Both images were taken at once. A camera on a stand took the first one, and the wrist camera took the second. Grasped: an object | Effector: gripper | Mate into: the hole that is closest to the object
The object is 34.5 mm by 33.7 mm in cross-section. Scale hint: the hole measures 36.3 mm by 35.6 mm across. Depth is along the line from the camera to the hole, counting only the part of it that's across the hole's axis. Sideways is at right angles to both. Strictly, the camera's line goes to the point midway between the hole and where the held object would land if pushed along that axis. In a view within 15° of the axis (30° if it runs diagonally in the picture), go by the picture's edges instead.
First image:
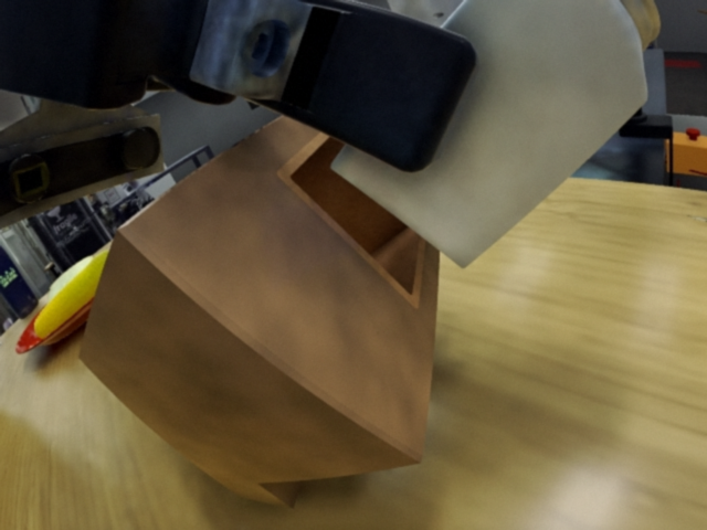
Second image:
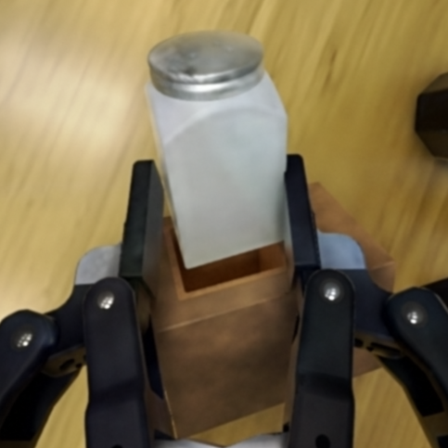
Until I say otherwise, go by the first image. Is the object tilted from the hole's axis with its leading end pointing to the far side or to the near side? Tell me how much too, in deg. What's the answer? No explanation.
Far side, 1°
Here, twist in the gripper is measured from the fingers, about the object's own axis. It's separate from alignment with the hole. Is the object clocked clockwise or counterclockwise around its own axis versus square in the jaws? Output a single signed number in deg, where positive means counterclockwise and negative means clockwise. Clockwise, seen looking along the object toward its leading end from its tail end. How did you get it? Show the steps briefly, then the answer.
Across its leading end, its midline runs from [347, 142] to [458, 229]
Square in the fingers, that would run from [353, 138] to [457, 238]
So it's rolled about 17° counterclockwise
Answer: 17
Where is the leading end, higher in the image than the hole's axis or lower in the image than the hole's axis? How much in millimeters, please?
Lower, 2.5 mm
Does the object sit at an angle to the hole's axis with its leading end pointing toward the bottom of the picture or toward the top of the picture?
Down
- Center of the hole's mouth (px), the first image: [370, 200]
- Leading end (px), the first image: [406, 186]
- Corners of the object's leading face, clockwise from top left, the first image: [360, 124], [455, 199], [463, 271], [327, 168]
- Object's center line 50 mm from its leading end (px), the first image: [557, 25]
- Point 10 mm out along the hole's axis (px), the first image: [401, 176]
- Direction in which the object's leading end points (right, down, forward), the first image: [-0.57, 0.59, 0.57]
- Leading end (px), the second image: [222, 220]
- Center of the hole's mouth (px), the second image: [225, 245]
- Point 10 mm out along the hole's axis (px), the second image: [222, 223]
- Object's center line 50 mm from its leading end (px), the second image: [210, 99]
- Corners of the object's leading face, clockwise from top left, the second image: [167, 202], [251, 181], [284, 241], [186, 270]
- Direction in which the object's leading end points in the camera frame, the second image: [0.05, 0.81, 0.59]
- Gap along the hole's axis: 9.2 mm
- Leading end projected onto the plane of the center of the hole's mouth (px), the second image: [224, 240]
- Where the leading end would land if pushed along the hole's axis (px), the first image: [377, 208]
